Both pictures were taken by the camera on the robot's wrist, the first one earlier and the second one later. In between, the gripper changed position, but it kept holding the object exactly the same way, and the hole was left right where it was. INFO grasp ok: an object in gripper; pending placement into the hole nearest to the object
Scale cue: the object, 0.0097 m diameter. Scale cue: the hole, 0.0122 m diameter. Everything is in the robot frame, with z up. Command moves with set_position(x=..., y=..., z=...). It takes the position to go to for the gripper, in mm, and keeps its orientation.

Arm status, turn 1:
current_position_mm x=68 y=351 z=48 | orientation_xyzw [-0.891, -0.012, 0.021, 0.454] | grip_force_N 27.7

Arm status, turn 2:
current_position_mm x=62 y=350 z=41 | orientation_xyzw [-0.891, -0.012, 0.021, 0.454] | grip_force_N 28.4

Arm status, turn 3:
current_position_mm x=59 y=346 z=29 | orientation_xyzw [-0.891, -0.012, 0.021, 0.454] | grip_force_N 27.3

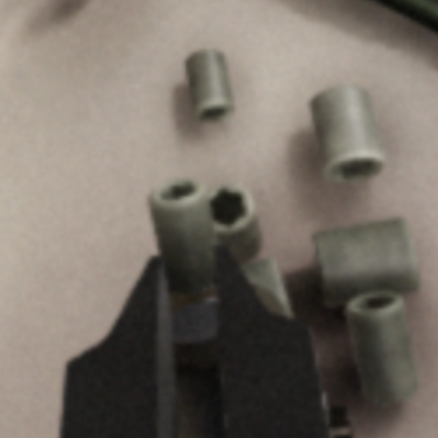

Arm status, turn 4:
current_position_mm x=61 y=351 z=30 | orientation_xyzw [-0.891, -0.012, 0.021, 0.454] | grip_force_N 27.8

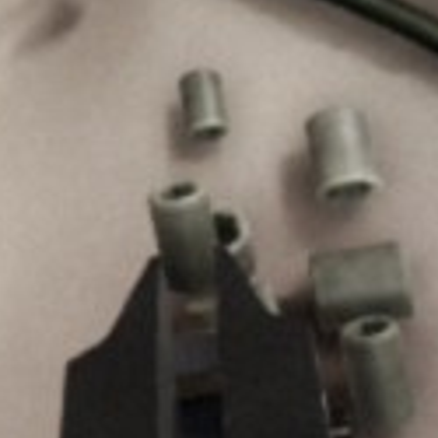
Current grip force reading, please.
27.8 N
